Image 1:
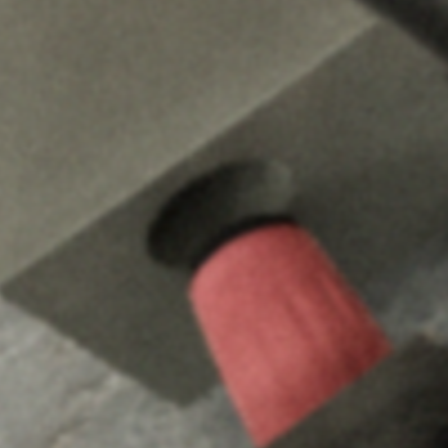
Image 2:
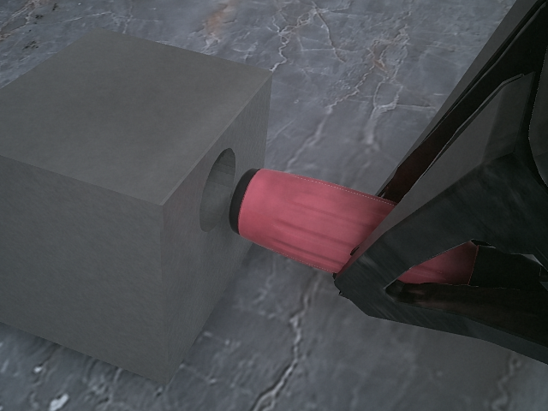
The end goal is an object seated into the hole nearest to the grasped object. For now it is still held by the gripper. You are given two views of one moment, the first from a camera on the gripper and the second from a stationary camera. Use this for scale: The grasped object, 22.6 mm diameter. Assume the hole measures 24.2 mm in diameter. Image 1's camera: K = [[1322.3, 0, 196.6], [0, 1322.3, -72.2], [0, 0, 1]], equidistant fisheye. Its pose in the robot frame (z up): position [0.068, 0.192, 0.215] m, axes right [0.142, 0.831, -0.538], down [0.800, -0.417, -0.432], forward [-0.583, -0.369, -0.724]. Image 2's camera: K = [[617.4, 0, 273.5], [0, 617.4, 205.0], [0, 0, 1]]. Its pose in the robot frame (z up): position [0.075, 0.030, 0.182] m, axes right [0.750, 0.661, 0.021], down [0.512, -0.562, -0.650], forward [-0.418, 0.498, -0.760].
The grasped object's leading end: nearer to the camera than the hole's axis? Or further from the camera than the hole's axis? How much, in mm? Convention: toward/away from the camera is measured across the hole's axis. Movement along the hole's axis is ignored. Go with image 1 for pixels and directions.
0.4 mm further
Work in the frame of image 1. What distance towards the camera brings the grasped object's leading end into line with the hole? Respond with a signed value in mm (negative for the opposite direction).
0.4
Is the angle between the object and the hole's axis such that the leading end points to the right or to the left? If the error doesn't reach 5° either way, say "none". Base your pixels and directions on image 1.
none
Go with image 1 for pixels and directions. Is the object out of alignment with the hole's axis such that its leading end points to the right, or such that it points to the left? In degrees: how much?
2° right
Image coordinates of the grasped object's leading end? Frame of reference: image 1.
(238, 245)
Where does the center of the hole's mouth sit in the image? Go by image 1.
(220, 215)
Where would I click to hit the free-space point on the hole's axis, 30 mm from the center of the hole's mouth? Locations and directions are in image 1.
(316, 373)
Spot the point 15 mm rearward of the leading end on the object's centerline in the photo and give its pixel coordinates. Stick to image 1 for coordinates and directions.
(283, 325)
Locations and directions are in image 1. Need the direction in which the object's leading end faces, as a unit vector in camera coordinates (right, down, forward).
[-0.40, -0.62, 0.68]
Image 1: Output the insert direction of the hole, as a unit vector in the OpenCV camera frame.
[-0.43, -0.60, 0.68]
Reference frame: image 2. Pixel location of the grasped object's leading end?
(237, 197)
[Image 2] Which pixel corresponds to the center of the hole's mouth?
(218, 190)
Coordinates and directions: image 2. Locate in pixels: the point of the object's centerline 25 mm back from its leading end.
(324, 225)
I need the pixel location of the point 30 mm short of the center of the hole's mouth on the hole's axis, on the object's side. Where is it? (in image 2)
(322, 221)
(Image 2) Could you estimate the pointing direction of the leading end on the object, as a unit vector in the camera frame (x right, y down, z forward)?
[-0.93, -0.29, 0.24]
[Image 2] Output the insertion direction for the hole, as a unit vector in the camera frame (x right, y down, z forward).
[-0.94, -0.28, 0.21]
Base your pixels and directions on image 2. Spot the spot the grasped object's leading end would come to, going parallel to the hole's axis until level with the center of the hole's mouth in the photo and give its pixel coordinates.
(218, 191)
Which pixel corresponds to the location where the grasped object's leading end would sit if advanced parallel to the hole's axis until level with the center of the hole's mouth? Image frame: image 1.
(221, 216)
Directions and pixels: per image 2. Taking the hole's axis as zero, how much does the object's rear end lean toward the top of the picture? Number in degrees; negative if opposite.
-1
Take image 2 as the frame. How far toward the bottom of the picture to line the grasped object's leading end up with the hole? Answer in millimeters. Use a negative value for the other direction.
-0.3
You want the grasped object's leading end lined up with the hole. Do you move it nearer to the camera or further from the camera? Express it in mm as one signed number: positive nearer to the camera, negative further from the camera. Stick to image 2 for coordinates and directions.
0.2
